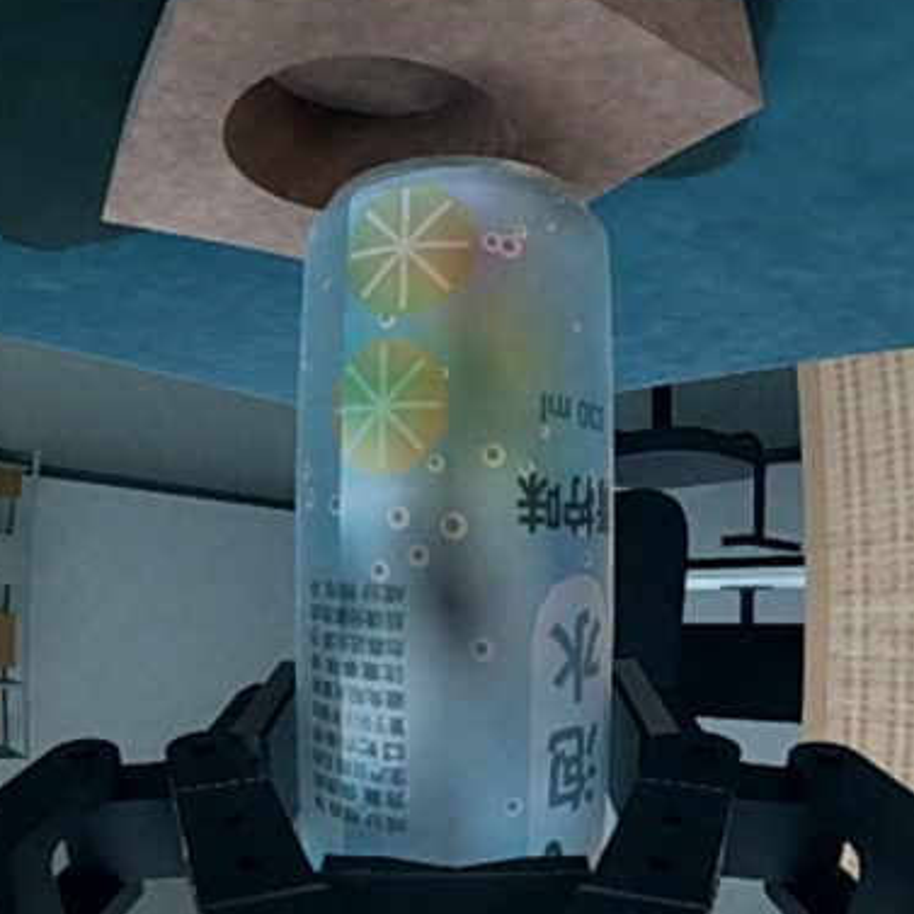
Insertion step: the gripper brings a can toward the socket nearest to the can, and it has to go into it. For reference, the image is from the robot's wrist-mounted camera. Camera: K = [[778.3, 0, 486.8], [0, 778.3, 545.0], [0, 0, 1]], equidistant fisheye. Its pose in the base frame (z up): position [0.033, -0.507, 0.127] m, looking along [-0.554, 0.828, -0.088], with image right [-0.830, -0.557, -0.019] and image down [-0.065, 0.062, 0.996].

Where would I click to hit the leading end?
(457, 212)

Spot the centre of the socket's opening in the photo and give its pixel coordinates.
(367, 147)

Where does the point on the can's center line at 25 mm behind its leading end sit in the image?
(454, 339)

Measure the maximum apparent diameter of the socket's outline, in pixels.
291

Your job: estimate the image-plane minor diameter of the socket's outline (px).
161

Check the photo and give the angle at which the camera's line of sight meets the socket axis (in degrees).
56.1

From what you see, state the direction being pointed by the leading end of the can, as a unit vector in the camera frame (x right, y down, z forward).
[0.01, -1.00, -0.01]

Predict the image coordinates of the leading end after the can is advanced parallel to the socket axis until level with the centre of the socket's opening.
(460, 150)

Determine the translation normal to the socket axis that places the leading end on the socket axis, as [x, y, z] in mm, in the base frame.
[15.7, 8.7, 0.0]

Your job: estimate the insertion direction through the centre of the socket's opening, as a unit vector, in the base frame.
[0.00, 0.00, -1.00]

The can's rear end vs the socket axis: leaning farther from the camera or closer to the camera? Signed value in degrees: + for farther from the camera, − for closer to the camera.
+5.4

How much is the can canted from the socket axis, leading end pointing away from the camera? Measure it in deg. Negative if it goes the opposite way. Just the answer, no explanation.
-5.4

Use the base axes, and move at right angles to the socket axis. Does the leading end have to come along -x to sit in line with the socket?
No

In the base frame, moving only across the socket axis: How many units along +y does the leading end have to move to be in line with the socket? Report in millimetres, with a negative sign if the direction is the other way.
+8.7

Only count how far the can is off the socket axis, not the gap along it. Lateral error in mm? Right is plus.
18.0 mm

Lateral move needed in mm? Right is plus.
-18.0 mm

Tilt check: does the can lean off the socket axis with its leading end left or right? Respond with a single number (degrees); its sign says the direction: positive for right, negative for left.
-1.0

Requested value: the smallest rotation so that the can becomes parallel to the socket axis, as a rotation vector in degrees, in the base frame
[4, 3, 0]

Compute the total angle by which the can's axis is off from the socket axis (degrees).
5.5
